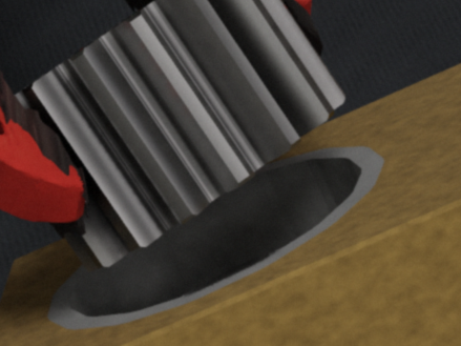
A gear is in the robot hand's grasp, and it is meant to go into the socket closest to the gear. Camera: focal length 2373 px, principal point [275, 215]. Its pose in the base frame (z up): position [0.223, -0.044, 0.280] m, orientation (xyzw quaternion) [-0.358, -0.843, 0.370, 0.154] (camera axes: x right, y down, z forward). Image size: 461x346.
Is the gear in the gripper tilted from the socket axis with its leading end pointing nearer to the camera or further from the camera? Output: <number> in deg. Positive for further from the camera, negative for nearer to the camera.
-9
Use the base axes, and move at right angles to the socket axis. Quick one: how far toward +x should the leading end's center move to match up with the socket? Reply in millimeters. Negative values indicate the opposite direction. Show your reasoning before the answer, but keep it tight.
Move to the right ≈ -3.4 mm, along [-0.85, 0.43, 0.30]
Move further from the camera ≈ 1.9 mm, along [-0.52, -0.70, -0.49]
x: -3.4 × -0.85 + 1.9 × -0.52 = 1.9 mm
So: 1.9
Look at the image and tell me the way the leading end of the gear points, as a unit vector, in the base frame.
[-0.04, 0.73, -0.68]
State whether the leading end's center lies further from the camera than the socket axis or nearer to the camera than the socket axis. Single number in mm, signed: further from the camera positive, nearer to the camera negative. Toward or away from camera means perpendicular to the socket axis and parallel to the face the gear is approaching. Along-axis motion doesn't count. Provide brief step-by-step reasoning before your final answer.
Leading end at [218, 185], socket at [214, 234]
Gap along the axis ≈ 6.6 mm
Pushed straight in, it lands at [238, 226]
Its miss has a component of 3.5 px nearer to the camera
Scale that way ≈ 1.9 px/mm
Offset = 3.5 / 1.9 = 1.8 mm
So: -1.8
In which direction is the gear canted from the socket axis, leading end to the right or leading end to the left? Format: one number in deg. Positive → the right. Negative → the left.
8
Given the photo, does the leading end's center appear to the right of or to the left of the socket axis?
right
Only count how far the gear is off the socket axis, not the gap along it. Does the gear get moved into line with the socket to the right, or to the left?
left
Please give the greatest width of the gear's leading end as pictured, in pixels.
309
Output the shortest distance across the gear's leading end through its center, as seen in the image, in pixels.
26
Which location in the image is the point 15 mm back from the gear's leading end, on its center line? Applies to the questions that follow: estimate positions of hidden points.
[156, 93]
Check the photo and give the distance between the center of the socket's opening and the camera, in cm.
32.7 cm
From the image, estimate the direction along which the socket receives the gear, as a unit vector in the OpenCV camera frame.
[0.41, 0.87, 0.26]
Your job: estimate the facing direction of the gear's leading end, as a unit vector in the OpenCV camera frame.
[0.56, 0.82, 0.11]
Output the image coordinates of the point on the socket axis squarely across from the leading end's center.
[194, 192]
